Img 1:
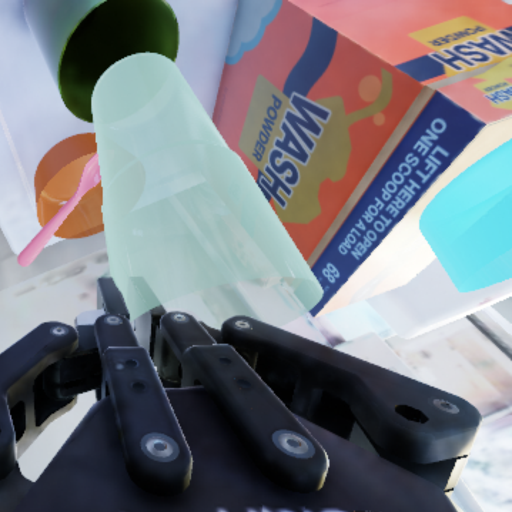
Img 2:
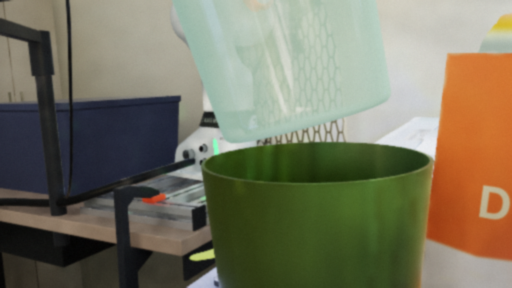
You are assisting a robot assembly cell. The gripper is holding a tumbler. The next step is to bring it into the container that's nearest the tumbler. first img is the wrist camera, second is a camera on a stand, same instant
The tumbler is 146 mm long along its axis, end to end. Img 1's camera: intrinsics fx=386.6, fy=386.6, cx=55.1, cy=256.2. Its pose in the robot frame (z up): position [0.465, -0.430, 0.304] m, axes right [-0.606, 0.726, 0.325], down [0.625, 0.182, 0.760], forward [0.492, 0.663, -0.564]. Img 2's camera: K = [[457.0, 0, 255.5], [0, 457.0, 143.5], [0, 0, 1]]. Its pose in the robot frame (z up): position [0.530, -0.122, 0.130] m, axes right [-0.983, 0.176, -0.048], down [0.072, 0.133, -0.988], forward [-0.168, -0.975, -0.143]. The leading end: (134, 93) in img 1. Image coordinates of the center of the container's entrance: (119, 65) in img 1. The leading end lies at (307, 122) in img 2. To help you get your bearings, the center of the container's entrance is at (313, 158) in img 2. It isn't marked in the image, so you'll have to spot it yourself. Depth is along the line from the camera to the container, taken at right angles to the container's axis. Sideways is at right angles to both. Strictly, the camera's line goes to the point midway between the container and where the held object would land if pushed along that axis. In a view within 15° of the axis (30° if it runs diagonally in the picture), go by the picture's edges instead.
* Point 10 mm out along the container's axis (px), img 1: (126, 73)
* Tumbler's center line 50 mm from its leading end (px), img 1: (155, 153)
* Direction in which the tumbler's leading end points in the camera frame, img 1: [-0.12, -0.85, 0.51]
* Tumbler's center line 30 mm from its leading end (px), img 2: (281, 28)
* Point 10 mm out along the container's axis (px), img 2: (312, 129)
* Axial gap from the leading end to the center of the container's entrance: 14.0 mm
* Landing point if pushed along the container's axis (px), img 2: (308, 165)
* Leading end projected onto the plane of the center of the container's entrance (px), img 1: (124, 81)
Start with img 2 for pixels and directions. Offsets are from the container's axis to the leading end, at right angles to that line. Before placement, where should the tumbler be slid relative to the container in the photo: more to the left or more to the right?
It should be slid more to the right.
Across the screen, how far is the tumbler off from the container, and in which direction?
1.7 mm to the left
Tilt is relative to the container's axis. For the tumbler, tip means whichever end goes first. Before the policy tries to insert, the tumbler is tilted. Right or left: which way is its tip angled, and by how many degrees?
Right, 13 degrees
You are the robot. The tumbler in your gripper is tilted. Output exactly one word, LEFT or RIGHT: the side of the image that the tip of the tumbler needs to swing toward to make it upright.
LEFT
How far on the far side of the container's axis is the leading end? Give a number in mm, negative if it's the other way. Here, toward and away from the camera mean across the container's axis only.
-12.4
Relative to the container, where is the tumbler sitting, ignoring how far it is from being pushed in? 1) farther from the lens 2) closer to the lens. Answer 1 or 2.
2
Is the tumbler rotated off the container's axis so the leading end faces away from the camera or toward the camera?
Toward
